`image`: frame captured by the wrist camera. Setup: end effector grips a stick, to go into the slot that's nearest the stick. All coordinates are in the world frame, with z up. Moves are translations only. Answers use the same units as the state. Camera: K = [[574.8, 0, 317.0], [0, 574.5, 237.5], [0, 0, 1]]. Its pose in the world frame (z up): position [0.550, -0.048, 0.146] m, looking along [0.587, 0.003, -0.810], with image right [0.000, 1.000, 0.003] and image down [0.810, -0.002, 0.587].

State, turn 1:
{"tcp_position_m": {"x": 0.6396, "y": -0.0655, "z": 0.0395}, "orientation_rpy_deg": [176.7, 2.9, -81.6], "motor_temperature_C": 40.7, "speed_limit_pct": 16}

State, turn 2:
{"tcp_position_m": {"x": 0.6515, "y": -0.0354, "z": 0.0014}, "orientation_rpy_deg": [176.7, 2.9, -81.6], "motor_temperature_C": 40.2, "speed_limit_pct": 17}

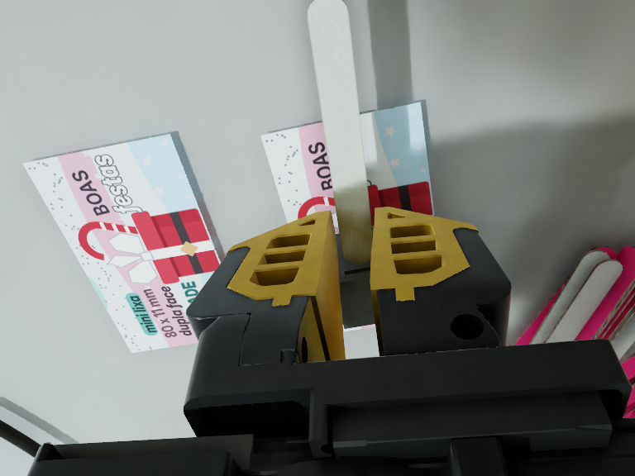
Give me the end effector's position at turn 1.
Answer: {"x": 0.6396, "y": -0.0655, "z": 0.0395}

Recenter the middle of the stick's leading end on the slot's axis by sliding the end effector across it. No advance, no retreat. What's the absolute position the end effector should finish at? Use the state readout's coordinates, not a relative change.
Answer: {"x": 0.6515, "y": -0.0354, "z": 0.0037}
